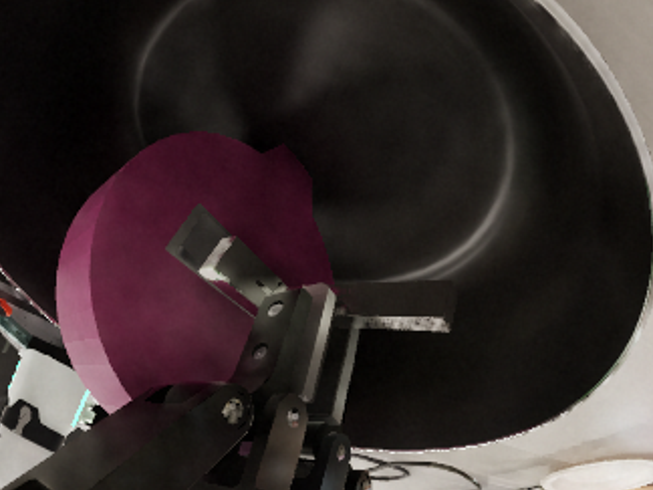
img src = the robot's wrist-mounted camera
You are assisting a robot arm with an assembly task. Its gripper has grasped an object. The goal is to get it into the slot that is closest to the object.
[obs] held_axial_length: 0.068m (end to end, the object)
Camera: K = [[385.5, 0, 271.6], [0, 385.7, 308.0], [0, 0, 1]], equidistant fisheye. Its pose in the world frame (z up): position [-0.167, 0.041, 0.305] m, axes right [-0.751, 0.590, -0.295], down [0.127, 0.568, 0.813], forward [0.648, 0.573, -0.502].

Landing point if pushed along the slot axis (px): (252, 305)

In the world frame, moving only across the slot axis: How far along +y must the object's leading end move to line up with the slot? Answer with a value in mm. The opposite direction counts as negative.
-5.0
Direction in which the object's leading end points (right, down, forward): [-0.71, 0.02, 0.70]
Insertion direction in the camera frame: [-0.75, 0.13, 0.65]
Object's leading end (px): (262, 303)

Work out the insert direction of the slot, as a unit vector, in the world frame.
[1.00, 0.00, 0.00]

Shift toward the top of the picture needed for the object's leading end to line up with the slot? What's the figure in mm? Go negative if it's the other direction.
+7.4

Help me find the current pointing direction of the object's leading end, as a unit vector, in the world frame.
[0.99, -0.01, -0.12]
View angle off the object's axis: 44 degrees
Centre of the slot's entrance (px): (248, 285)
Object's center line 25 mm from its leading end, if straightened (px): (319, 293)

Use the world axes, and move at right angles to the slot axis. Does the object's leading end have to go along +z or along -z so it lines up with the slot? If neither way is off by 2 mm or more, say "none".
-z

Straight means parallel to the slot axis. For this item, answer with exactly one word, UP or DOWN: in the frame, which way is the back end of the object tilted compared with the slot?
DOWN

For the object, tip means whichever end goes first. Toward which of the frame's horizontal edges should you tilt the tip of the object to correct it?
Toward the bottom edge

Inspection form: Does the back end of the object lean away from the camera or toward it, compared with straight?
The back end leans 5° toward the camera.

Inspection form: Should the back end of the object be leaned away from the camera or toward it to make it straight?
The back end should be leaned 5° away from the camera.
